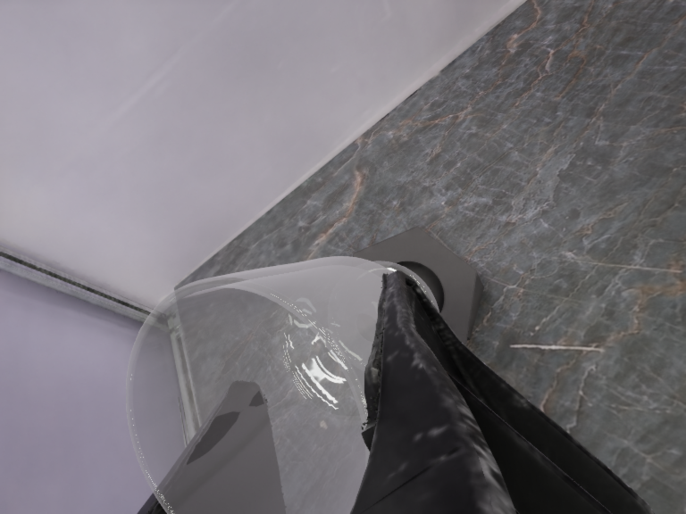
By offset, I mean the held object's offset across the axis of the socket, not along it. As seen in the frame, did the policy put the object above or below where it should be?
Above

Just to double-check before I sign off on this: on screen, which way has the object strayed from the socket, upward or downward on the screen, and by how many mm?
Upward, 4 mm

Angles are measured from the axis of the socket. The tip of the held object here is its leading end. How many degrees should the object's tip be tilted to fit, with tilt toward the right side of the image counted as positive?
-7°

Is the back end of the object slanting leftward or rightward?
It slants leftward.

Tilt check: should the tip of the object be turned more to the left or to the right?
left

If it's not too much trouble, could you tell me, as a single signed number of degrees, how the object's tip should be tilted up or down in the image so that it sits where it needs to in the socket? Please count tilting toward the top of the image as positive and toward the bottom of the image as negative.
-4°

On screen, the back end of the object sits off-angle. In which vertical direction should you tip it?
Up

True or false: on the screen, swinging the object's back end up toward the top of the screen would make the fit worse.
False

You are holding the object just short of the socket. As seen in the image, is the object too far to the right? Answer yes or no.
Yes
